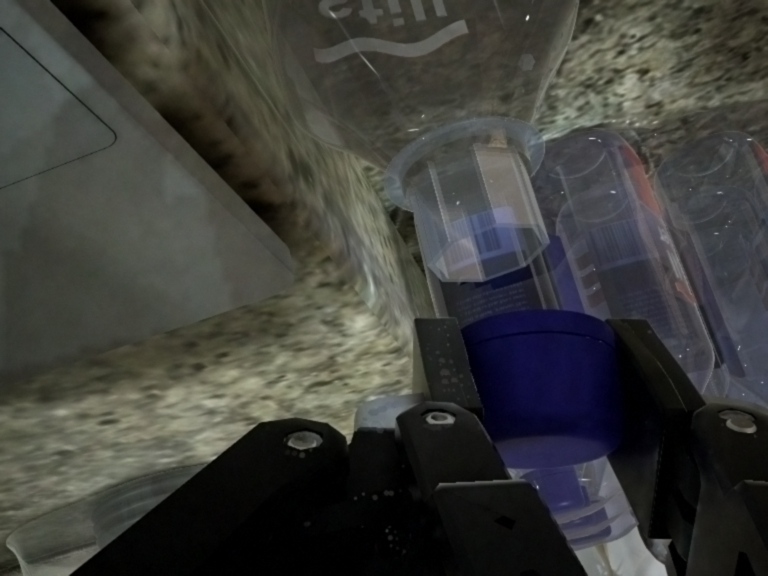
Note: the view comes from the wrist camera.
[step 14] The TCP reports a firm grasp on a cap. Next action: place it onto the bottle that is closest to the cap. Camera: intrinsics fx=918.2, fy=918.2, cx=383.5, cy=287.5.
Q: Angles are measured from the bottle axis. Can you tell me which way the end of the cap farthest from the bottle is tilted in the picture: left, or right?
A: Left
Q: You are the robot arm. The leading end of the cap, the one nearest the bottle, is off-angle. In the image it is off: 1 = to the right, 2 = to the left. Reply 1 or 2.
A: 1
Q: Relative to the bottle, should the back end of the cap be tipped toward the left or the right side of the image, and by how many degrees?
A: Toward the right side, 11 degrees
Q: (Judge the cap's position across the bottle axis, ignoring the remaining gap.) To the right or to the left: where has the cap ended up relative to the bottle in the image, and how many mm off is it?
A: To the right, 2.9 mm
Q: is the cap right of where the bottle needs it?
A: yes
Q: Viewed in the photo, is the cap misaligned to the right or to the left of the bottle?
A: Right
